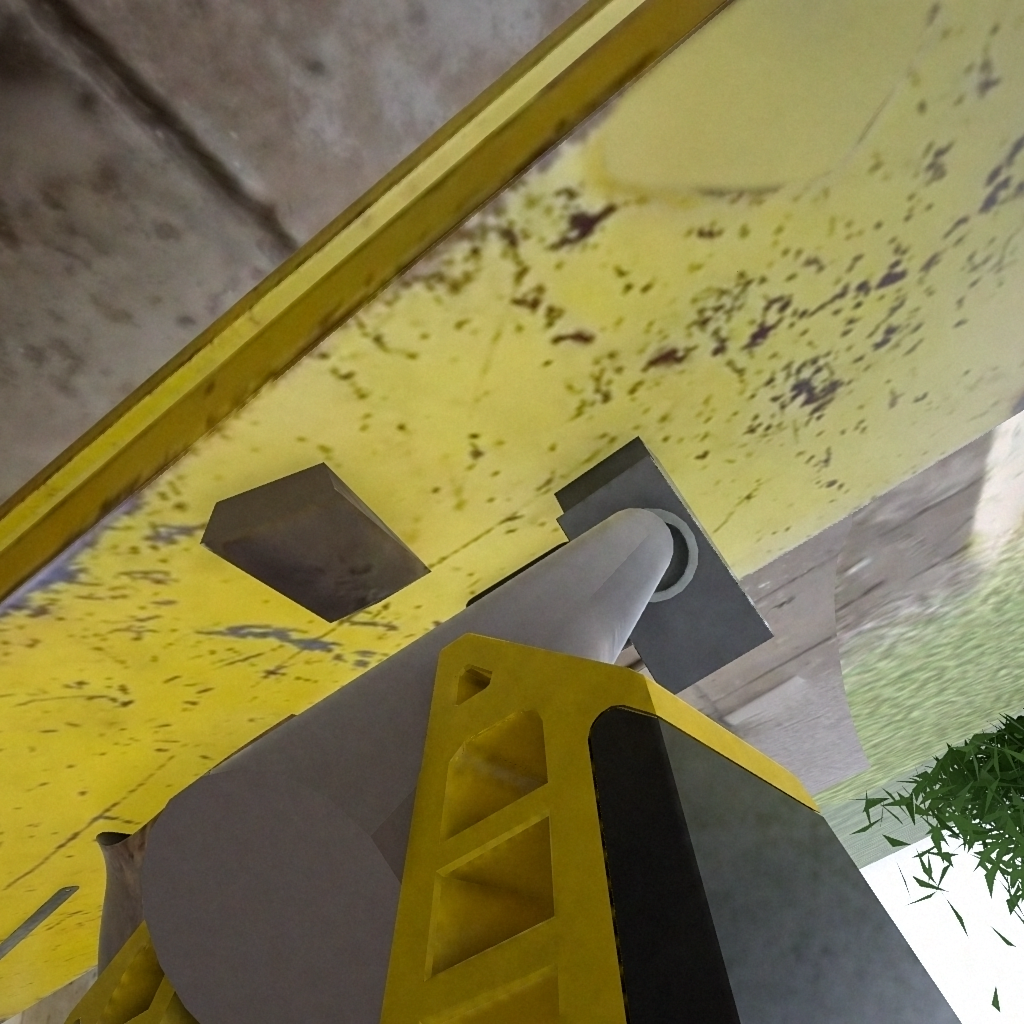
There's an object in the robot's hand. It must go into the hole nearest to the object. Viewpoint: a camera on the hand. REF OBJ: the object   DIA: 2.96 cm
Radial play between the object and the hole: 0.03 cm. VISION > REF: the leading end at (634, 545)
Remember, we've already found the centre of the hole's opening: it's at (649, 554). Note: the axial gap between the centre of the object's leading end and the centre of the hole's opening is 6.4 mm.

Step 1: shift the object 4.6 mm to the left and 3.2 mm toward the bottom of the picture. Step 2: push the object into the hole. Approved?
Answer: Not yet. That move goes the wrong way. Tilt the object's back end 3 degrees to the left and 15 degrees toward the top of the picture, pivoting on its leading end. Move the object 4.6 mm to the right and 3.2 mm toward the bottom of the picture. Then push it straight in.
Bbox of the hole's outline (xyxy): [612, 517, 688, 592]
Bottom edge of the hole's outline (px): (651, 593)
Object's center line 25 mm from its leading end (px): (624, 556)
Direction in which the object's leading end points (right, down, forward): [0.31, -0.11, 0.94]
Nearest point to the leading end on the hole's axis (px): (646, 553)
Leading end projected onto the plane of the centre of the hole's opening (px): (638, 547)
